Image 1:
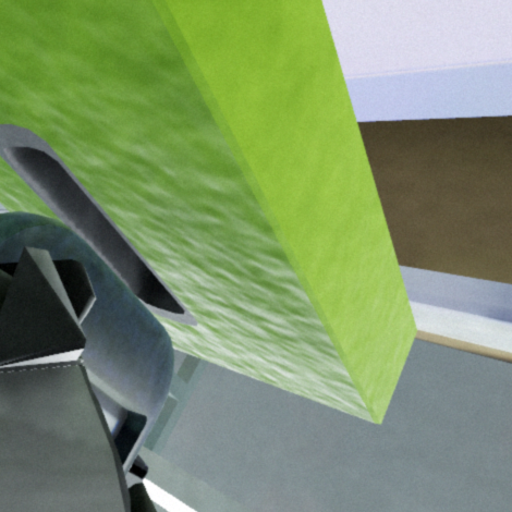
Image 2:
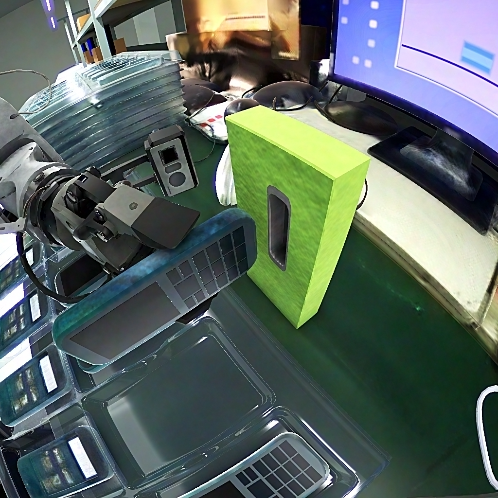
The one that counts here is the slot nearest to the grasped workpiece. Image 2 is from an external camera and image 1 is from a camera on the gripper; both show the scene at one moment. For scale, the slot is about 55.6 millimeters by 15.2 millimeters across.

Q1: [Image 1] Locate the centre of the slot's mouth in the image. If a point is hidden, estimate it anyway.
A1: [104, 242]

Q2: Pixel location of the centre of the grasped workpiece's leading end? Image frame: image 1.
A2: [110, 277]

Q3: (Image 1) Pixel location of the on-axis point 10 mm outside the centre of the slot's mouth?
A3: [79, 282]

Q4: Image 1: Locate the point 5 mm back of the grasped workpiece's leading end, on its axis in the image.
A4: [96, 301]

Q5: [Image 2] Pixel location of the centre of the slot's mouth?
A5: [277, 234]

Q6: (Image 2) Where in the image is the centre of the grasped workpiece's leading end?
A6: [252, 235]

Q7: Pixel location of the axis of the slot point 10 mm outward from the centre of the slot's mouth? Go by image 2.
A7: [264, 242]

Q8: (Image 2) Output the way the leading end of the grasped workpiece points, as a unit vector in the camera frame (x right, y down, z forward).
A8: [0.79, -0.52, 0.32]

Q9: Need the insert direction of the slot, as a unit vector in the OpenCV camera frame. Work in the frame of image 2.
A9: [0.80, -0.51, 0.32]

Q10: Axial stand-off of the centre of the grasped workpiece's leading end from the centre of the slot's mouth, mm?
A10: 9.3 mm

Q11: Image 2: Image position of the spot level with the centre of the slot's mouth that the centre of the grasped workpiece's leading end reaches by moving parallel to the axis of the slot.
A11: [264, 227]

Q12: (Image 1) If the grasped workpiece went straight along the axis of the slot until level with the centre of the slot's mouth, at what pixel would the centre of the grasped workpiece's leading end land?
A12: [136, 235]

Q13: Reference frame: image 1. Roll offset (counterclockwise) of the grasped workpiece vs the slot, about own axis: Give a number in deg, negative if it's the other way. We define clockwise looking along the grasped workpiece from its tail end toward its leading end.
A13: -1

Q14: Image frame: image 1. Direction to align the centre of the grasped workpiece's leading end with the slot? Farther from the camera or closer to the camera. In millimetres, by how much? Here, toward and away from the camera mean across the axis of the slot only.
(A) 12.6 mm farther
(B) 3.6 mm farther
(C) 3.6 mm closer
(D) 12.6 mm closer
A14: A

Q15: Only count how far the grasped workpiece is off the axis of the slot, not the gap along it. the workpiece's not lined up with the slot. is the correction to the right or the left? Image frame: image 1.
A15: to the left
